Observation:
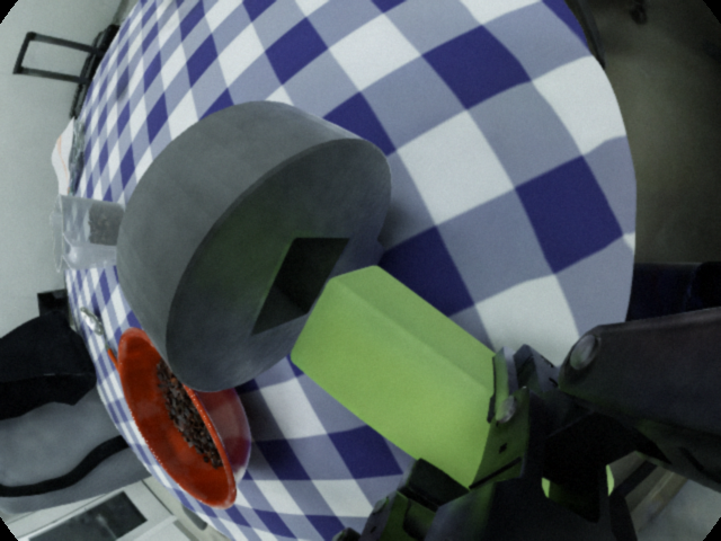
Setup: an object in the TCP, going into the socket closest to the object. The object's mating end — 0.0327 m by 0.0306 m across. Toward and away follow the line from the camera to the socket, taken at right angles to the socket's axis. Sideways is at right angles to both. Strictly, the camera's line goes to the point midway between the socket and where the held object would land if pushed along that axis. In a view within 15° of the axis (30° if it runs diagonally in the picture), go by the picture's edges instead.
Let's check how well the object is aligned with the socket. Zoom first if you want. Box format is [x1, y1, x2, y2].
[160, 90, 580, 510]
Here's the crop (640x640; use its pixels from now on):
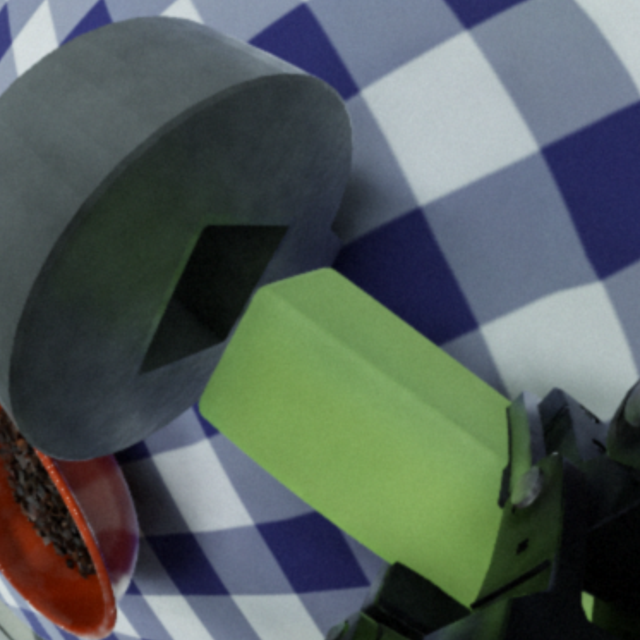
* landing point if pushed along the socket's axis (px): (225, 300)
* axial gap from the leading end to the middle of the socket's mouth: 10 mm

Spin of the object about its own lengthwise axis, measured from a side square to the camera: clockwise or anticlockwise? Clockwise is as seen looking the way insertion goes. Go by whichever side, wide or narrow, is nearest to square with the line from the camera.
anticlockwise
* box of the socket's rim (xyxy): [134, 223, 291, 378]

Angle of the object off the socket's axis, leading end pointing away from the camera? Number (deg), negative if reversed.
-1

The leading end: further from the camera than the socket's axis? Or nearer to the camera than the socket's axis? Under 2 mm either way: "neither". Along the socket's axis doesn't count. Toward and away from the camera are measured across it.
further

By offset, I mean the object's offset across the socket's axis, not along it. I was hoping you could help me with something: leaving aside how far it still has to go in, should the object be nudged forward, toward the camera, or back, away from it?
forward
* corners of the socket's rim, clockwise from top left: (204, 225), (291, 223), (224, 341), (134, 378)

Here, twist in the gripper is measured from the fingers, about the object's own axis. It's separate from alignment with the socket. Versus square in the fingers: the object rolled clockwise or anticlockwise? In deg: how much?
1 deg anticlockwise
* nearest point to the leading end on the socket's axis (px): (253, 326)
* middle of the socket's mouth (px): (216, 295)
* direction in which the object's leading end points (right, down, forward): [-0.78, -0.57, 0.26]
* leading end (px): (260, 329)

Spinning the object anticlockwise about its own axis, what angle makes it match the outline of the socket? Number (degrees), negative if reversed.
-2
